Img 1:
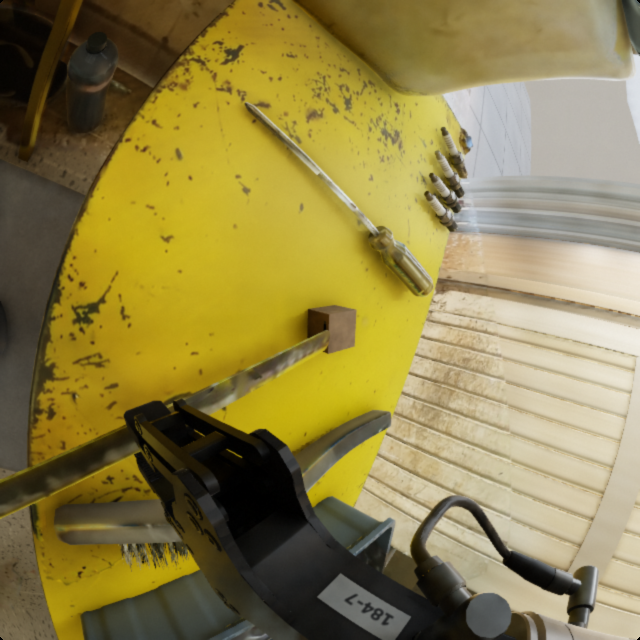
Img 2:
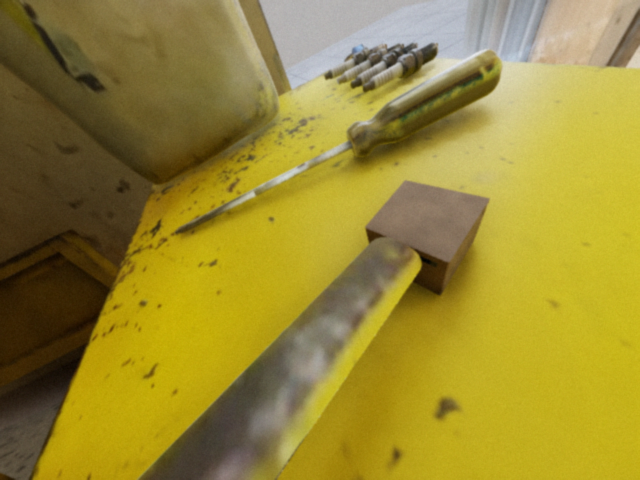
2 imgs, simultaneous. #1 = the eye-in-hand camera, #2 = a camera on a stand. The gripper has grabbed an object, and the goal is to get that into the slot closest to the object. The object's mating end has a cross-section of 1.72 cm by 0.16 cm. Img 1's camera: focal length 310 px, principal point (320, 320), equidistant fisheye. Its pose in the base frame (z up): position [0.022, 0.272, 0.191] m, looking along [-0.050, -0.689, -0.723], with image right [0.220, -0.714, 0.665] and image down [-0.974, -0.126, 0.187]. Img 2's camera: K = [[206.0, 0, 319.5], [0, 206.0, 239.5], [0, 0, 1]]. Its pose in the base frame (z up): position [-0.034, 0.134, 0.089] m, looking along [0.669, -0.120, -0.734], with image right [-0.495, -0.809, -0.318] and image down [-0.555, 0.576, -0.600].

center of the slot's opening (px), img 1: (324, 335)
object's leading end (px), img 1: (328, 338)
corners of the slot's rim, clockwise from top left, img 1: (323, 323), (326, 324), (325, 346), (323, 345)
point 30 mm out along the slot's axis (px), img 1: (293, 342)
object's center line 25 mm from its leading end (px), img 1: (309, 348)
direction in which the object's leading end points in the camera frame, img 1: [0.55, -0.23, 0.80]
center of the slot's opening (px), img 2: (405, 251)
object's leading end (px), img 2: (403, 245)
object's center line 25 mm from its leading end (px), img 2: (360, 294)
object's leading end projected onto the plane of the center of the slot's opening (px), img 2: (406, 240)
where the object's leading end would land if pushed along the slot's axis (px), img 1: (330, 337)
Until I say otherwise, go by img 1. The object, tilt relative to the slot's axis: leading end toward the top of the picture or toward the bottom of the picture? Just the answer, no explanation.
up
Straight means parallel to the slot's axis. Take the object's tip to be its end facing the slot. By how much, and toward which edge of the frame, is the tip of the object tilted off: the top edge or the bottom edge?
8° toward the top edge
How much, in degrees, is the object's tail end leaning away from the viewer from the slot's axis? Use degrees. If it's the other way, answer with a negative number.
-13
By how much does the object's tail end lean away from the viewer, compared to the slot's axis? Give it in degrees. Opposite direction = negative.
-13
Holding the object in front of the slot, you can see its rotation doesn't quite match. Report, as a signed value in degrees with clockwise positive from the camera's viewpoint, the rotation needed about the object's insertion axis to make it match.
-11 degrees
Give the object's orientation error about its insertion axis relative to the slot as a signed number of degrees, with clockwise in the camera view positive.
11°
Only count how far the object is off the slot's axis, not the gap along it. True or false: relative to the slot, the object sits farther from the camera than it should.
False
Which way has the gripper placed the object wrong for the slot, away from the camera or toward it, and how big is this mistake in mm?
Toward the camera, 6.4 mm.
